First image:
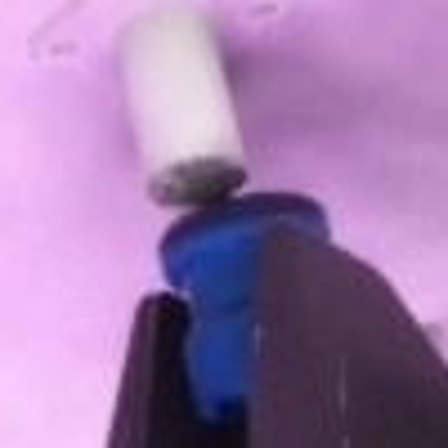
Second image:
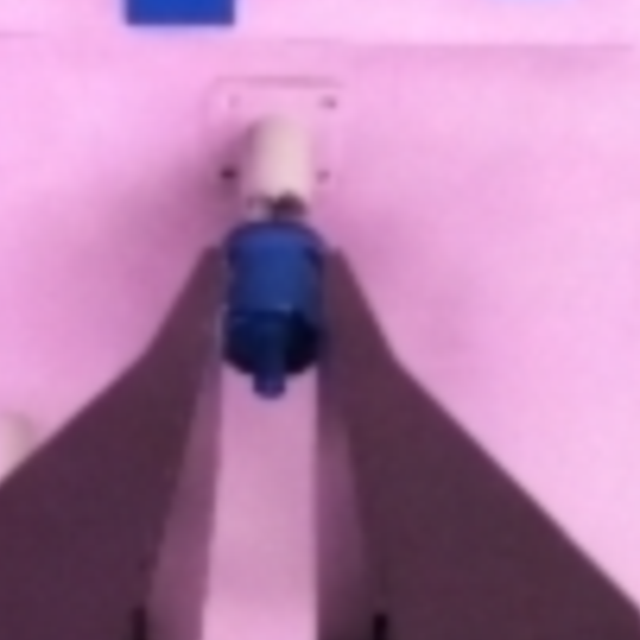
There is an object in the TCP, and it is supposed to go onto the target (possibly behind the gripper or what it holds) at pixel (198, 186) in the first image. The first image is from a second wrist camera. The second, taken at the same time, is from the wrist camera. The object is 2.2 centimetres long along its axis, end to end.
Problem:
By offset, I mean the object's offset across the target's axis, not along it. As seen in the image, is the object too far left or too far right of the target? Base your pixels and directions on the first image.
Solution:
Too far right
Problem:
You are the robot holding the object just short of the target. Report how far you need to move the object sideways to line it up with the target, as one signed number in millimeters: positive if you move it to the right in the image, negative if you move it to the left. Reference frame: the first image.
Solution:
-3 mm
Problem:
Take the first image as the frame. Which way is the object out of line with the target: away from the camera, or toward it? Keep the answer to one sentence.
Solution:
It is out of line away from the camera.
